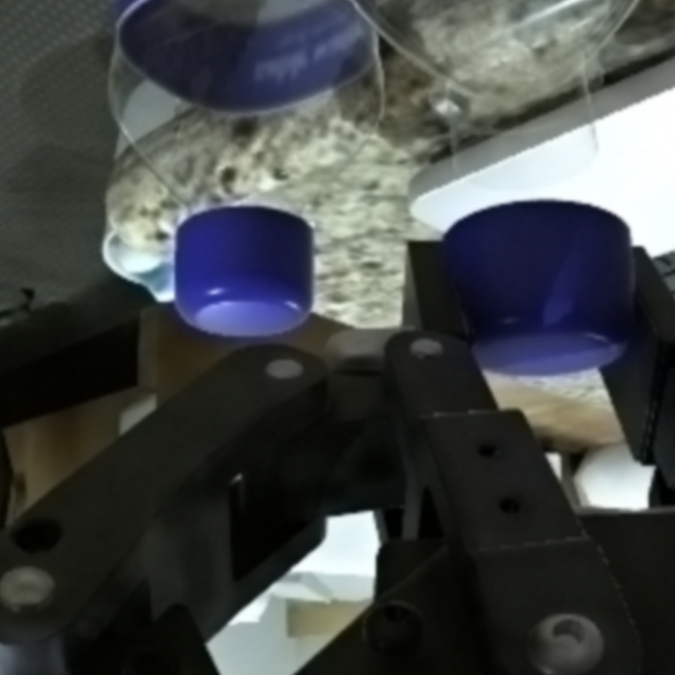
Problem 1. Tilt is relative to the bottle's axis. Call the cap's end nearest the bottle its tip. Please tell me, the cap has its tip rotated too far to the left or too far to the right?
Too far to the right.
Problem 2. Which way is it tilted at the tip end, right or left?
right
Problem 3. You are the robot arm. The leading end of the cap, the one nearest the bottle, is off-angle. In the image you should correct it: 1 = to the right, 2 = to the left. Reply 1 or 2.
2
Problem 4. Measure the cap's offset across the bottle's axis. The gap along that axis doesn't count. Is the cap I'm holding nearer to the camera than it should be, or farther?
It's nearer than it should be.
